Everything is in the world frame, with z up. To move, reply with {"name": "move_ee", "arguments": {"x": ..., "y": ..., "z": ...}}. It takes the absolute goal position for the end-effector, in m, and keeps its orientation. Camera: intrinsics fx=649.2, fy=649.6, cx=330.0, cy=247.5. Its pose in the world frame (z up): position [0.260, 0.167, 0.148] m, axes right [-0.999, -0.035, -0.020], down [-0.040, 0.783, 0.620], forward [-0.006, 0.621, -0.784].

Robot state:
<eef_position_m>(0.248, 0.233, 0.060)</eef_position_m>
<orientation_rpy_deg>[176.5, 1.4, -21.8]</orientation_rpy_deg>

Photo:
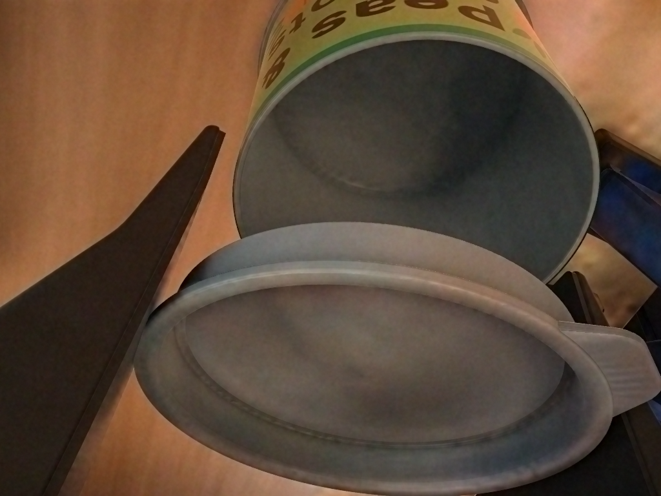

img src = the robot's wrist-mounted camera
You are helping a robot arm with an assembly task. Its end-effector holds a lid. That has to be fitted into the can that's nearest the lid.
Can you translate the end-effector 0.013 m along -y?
{"name": "move_ee", "arguments": {"x": 0.248, "y": 0.220, "z": 0.060}}

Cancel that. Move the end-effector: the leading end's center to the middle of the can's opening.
{"name": "move_ee", "arguments": {"x": 0.240, "y": 0.225, "z": 0.033}}
